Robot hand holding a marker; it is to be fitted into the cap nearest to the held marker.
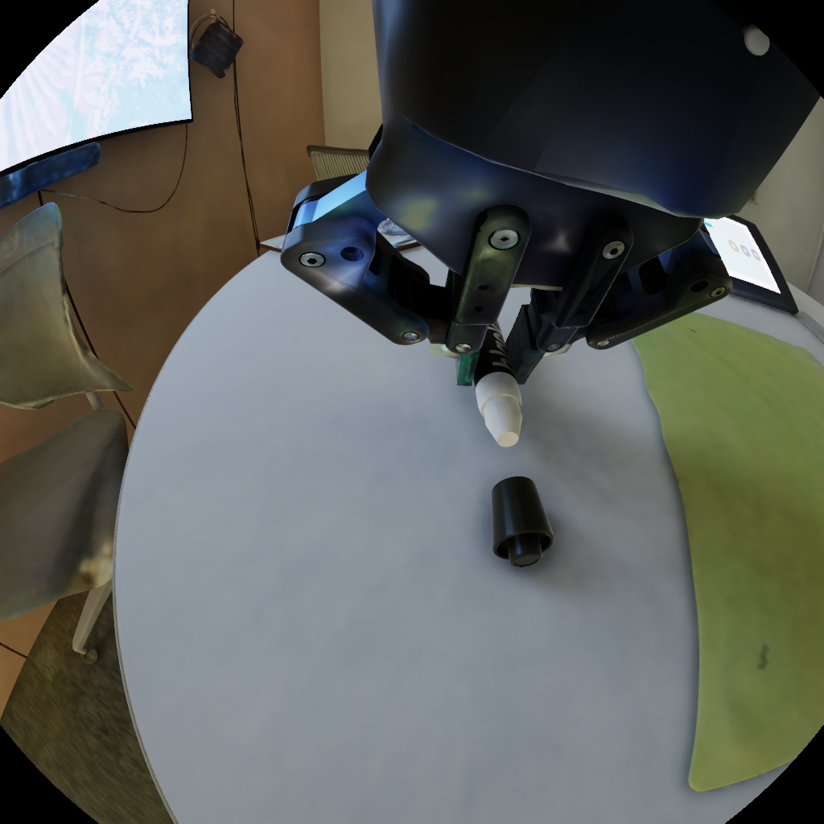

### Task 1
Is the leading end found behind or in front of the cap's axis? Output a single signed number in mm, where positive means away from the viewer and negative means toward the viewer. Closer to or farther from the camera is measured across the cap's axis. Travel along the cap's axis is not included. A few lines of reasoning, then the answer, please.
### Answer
Leading end at (507,439), cap at (513,490)
Gap along the axis ≈ 15.9 mm
Pushed straight in, it lands at (515,473)
Its miss has a component of 15.5 px toward the viewer
Scale that way ≈ 1.7 px/mm
Offset = 15.5 / 1.7 = 9.1 mm
Answer: -9.1
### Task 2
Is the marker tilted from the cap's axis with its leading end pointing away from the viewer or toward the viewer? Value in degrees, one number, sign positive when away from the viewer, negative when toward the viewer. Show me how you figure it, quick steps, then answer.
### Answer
Leading end at (507,439)
50 mm back along its center line: (489,359)
If it were straight, that would be at (488,363)
The difference has a component of 3.1 px toward the viewer
At about 1.77 px/mm, that's 3.1 / 1.77 = 1.8 mm
Its back end leans asin(1.8 / 50) = 2° that way, so its leading end points away from the viewer
Answer: 2
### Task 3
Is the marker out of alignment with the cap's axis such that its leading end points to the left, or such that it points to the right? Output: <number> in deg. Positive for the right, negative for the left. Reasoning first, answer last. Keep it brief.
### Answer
Leading end at (507,439)
50 mm back along its center line: (489,359)
If it were straight, that would be at (488,363)
The difference has a component of 2.3 px to the right
At about 2.12 px/mm, that's 2.3 / 2.12 = 1.1 mm
Its back end leans asin(1.1 / 50) = 1° that way, so its leading end points to the left
Answer: -1
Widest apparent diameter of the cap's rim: 41 px
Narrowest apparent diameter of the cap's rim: 23 px
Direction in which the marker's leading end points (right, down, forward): [-0.03, 0.69, -0.73]
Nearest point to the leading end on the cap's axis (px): (506,456)
